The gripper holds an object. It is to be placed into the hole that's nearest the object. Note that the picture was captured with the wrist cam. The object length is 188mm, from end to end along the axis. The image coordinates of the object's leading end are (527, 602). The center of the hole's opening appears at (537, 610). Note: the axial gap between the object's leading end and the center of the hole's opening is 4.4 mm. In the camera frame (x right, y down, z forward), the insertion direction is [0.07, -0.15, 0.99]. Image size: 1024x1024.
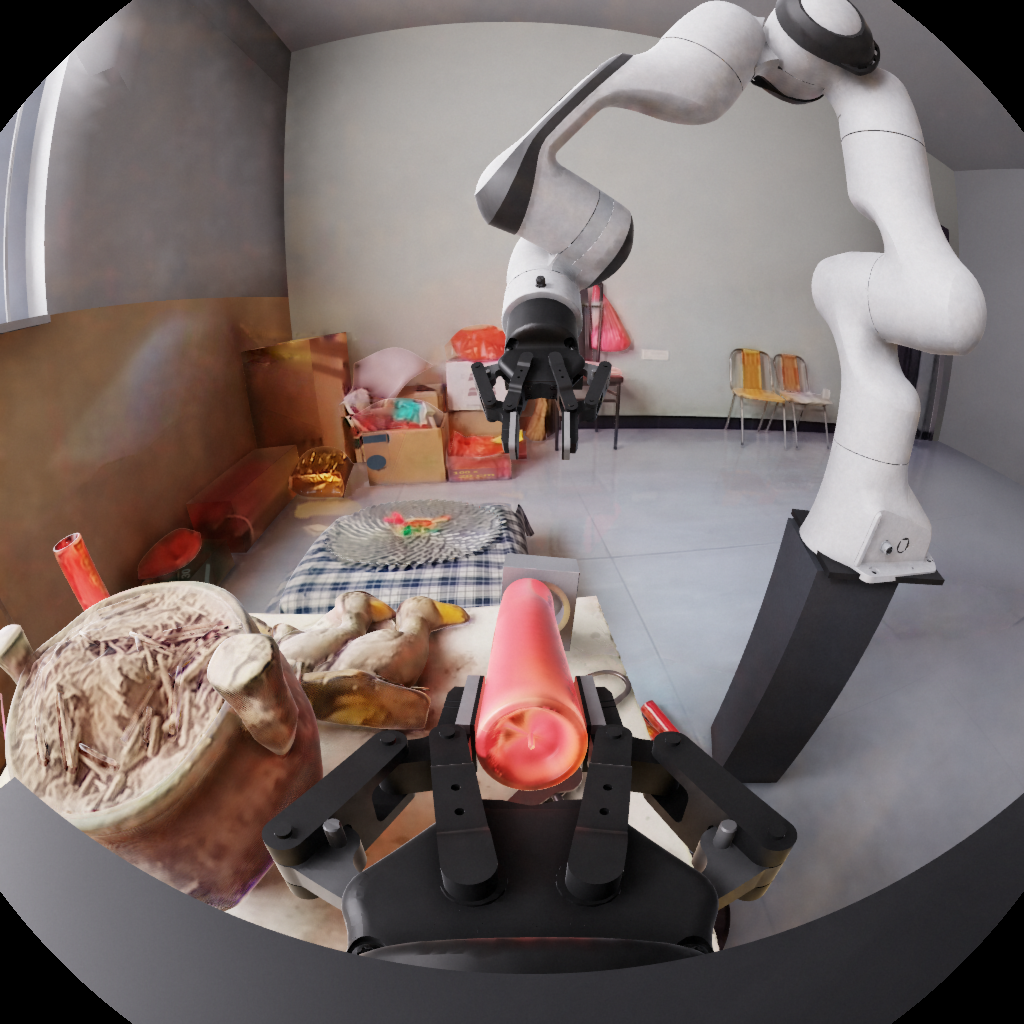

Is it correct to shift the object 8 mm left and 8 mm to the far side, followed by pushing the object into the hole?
Not yet. That move goes the wrong way. Tilt the object's back end 3° left and 6° to the far side, pivoting on its leading end. Shift the object 8 mm right and 8 mm to the far side. Then push it straight in.
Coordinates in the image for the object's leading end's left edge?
(502, 600)
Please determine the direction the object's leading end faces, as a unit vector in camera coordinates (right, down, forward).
[0.02, -0.05, 1.00]
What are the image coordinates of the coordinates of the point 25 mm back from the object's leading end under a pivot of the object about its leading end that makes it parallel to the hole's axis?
(526, 615)
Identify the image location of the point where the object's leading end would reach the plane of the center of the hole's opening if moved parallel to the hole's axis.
(527, 600)
